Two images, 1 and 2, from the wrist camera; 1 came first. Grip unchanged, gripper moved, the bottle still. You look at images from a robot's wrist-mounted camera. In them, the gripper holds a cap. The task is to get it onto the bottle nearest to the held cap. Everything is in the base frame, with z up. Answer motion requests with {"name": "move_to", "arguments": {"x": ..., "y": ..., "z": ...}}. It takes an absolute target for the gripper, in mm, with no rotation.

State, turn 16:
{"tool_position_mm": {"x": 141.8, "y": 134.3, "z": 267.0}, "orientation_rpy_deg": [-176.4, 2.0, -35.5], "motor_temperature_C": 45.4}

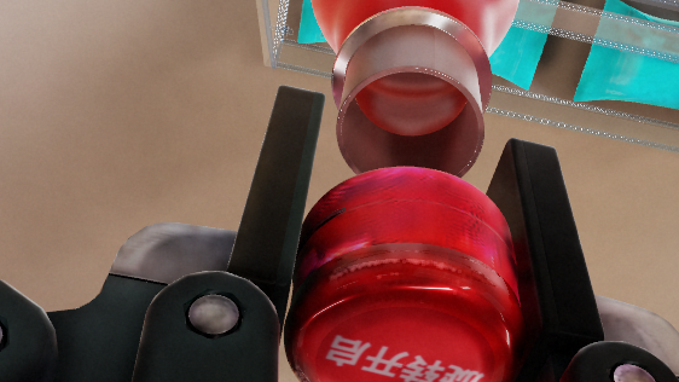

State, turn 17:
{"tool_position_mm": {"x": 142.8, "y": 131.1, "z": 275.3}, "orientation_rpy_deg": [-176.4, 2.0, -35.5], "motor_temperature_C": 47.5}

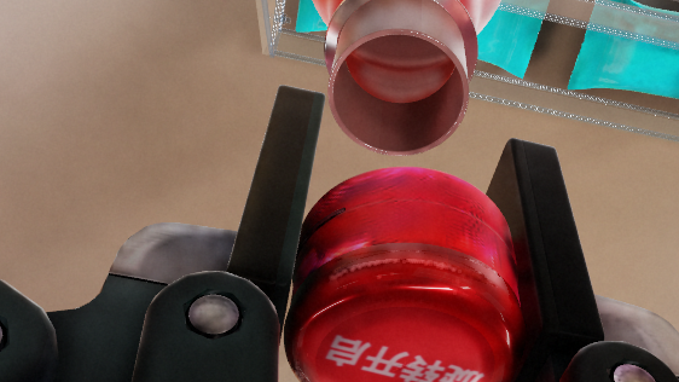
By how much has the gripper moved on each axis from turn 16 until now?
{"x": 1.0, "y": -3.2, "z": 8.3}
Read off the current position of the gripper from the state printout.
{"x": 142.8, "y": 131.1, "z": 275.3}
